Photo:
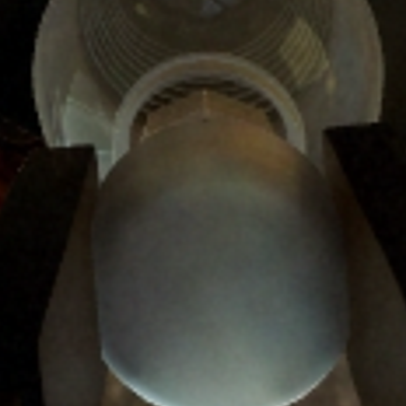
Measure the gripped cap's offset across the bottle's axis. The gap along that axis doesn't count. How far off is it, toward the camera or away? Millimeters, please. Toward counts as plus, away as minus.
+3.0 mm
